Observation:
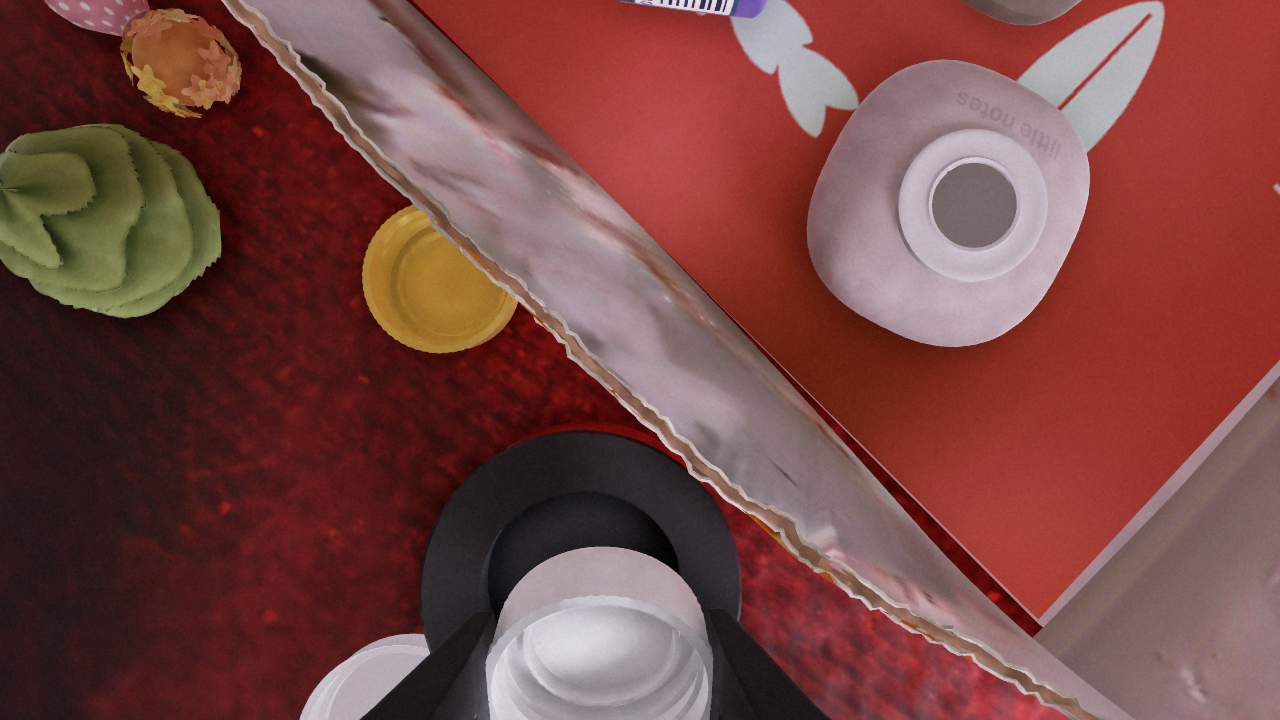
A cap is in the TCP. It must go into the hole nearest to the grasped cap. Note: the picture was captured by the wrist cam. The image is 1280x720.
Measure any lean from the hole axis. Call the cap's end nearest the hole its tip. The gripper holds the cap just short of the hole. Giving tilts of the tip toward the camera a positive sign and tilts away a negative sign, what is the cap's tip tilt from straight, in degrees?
+21°
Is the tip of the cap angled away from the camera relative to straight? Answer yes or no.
no
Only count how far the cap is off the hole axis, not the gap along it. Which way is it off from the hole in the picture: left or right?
Right
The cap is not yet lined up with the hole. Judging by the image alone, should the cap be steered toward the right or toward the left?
Toward the left
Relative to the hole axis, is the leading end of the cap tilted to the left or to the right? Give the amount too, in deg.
left, 2°
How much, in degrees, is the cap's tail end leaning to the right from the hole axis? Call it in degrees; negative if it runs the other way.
2
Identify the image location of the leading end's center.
(602, 627)
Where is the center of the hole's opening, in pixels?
(581, 592)
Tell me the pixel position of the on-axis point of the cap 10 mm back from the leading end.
(600, 674)
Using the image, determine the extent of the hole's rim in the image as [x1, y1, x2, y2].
[479, 490, 682, 694]
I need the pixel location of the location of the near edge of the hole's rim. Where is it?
(593, 490)
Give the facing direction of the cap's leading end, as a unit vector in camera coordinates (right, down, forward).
[-0.03, -0.34, 0.94]
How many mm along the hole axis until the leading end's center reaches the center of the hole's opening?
16.8 mm
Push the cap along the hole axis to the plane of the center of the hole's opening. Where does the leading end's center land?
(604, 594)
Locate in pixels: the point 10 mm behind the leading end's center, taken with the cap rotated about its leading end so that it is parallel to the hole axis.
(600, 652)
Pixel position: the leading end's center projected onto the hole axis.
(575, 625)
